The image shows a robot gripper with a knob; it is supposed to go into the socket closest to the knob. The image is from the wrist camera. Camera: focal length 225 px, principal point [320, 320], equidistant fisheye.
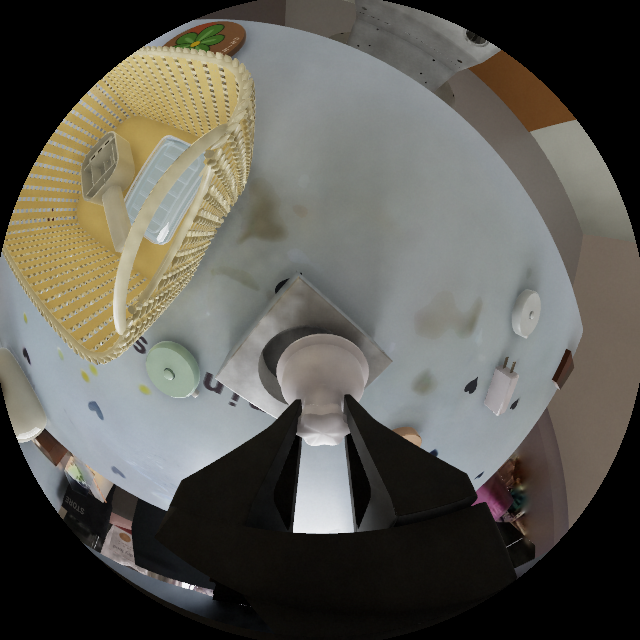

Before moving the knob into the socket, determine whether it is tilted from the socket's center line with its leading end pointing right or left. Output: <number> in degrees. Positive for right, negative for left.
9.0
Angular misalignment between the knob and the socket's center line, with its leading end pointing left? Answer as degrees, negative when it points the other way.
-9.0
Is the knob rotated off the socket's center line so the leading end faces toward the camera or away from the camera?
Toward
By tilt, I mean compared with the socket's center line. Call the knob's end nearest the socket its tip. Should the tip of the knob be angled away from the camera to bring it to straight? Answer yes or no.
yes
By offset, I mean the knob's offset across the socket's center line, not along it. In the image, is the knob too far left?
No
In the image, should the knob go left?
Yes
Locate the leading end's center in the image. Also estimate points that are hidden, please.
[322, 373]
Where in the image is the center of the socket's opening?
[305, 370]
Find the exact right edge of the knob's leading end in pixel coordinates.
[367, 367]
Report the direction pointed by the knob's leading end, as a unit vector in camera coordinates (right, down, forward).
[0.01, -0.41, 0.91]
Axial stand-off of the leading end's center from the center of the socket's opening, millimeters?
5.8 mm
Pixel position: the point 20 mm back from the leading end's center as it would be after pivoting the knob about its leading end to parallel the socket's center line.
[328, 393]
